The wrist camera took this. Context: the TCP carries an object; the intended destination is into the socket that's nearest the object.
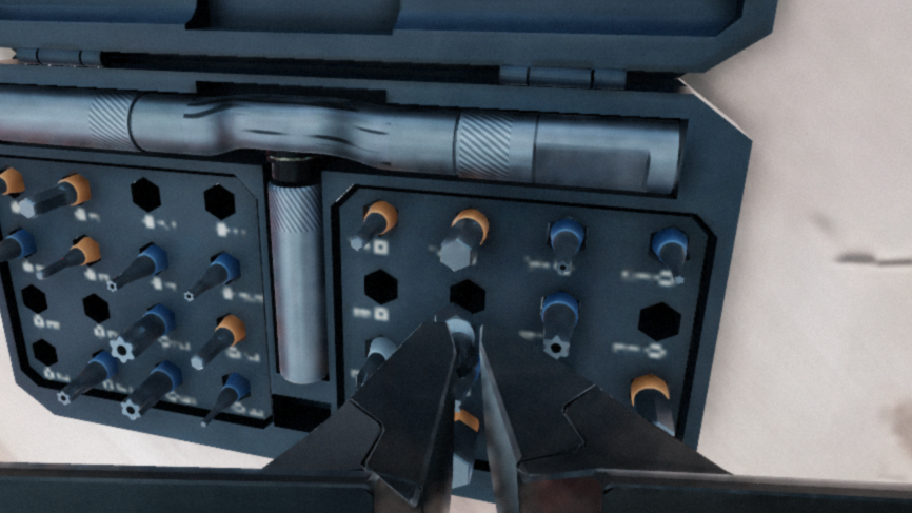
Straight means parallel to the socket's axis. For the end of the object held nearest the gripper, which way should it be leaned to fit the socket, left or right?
left

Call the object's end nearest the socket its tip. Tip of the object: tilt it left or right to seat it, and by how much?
Right by 9°

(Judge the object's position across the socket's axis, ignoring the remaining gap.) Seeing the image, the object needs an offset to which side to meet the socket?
The right

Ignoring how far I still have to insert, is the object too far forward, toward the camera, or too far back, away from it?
It's too far forward.

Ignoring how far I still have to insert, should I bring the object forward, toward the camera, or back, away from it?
I should bring it back.

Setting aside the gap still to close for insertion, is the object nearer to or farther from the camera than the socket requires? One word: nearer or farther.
nearer

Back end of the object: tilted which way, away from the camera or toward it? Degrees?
Toward the camera, 17°

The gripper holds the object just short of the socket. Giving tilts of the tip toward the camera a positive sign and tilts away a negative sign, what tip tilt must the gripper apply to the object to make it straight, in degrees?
+17°
